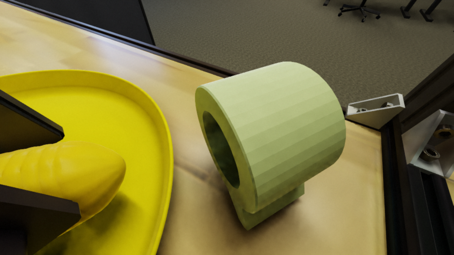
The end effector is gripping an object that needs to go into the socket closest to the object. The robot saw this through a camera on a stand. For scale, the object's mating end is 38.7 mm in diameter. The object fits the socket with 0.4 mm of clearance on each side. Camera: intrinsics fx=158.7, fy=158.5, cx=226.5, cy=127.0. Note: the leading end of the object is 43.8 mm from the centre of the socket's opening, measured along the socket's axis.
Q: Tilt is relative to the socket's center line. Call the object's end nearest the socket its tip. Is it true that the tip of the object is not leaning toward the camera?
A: Yes
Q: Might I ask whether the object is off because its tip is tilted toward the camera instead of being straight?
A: No
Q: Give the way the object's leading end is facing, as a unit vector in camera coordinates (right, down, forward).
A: [0.87, -0.33, 0.37]
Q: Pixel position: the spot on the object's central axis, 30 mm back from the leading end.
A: (48, 190)
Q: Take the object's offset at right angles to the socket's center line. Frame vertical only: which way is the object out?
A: Toward the top
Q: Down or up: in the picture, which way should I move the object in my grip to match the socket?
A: down
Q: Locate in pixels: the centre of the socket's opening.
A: (218, 149)
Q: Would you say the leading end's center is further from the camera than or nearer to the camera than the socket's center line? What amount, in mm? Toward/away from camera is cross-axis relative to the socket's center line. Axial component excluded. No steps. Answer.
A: further, 17.7 mm
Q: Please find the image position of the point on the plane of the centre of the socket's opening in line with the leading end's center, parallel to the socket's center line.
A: (204, 131)
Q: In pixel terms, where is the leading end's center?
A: (124, 162)
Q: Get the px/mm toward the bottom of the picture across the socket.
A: 2.1
